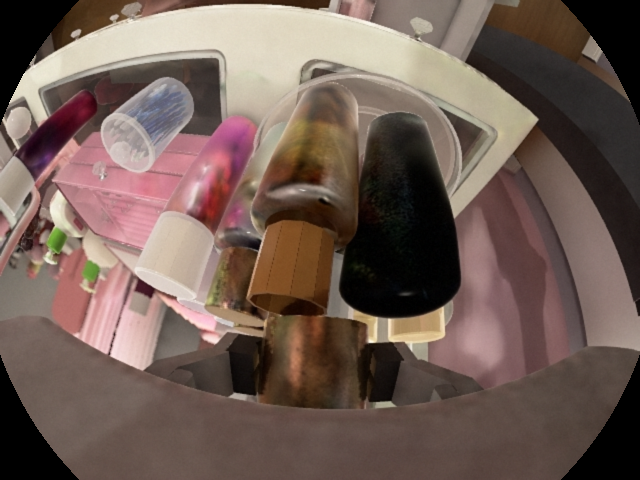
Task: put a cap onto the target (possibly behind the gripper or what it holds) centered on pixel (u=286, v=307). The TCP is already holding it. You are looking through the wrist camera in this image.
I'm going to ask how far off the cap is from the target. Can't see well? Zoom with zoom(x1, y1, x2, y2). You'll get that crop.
zoom(200, 190, 490, 480)
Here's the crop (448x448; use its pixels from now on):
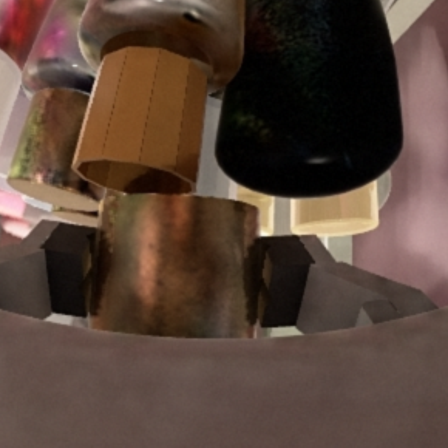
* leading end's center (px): [180, 210]
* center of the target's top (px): [134, 181]
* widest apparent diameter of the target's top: 127 px
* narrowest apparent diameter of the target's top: 34 px
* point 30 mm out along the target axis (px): [116, 292]
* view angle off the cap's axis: 80°
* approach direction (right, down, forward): [0.11, -0.83, 0.54]
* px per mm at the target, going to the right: 3.7
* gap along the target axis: 7 mm
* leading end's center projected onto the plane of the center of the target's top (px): [183, 184]
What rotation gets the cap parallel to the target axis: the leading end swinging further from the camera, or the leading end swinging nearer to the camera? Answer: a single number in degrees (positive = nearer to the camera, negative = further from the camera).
-2
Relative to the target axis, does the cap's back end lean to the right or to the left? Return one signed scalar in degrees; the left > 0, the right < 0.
-3
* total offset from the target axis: 13 mm
